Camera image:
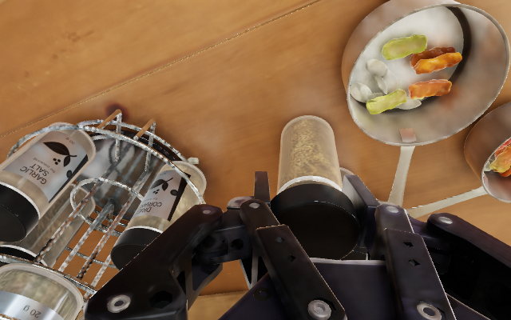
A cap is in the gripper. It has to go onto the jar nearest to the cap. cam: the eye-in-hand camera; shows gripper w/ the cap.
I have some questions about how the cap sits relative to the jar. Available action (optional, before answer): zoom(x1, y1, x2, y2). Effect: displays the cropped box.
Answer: zoom(200, 60, 420, 280)
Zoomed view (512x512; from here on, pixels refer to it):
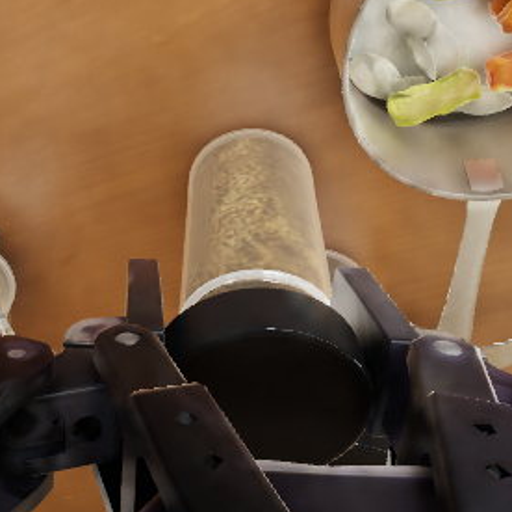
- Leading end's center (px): (254,367)
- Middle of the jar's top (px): (257,336)
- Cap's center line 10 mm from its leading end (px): (259,403)
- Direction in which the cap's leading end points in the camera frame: [0.04, -0.56, 0.82]
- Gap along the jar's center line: 31.9 mm
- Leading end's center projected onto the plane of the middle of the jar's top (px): (250,271)
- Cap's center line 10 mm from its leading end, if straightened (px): (255,405)
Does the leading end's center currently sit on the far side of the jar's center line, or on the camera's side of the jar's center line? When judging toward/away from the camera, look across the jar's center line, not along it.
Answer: Camera's side
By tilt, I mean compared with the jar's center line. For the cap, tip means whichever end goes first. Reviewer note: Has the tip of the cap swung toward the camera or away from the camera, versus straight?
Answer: The tip has swung 2.3° away from the camera.
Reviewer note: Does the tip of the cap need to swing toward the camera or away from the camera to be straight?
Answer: The tip needs to swing 2.3° toward the camera.
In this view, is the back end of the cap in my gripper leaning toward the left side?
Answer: No
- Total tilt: 4.7°
